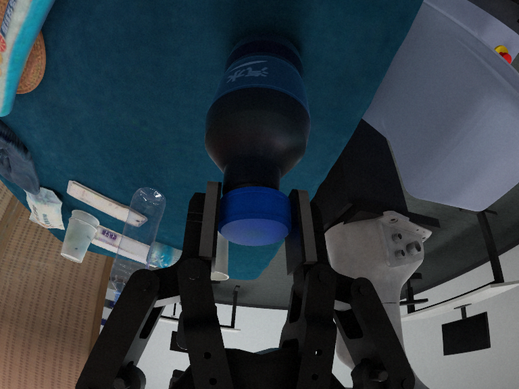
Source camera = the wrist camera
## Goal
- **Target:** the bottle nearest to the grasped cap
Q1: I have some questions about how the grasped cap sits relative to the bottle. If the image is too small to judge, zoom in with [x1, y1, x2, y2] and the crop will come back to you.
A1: [180, 150, 310, 280]
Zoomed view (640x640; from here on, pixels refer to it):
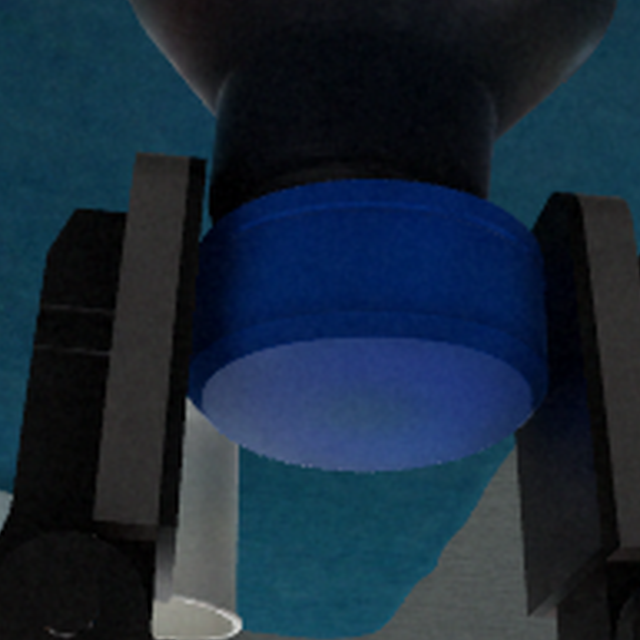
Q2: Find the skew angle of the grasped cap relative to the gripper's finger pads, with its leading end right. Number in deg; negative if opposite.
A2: 0
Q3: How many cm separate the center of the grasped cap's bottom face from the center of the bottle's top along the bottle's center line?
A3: 0.3 cm
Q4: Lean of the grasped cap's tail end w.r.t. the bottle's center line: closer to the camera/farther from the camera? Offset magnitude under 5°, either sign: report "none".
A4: none
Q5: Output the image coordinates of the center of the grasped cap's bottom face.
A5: (368, 273)
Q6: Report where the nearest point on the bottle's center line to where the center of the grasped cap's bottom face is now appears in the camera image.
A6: (341, 262)
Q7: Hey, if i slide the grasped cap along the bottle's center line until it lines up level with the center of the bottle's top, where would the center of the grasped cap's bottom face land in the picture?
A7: (370, 245)
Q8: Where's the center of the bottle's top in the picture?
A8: (344, 234)
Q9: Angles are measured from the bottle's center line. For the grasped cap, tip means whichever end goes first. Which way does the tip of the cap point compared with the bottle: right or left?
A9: Left
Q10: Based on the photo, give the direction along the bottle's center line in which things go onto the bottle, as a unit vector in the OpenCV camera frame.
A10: [0.06, -0.83, 0.55]
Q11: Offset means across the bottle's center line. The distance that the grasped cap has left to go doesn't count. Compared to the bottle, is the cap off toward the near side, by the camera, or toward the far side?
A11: Toward the far side, 2 mm.
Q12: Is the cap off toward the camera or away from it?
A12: away
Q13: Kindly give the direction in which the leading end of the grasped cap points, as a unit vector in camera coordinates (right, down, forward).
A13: [-0.02, -0.83, 0.56]
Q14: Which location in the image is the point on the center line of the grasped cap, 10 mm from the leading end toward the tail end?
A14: (369, 363)
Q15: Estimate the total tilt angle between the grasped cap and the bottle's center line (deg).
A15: 5°
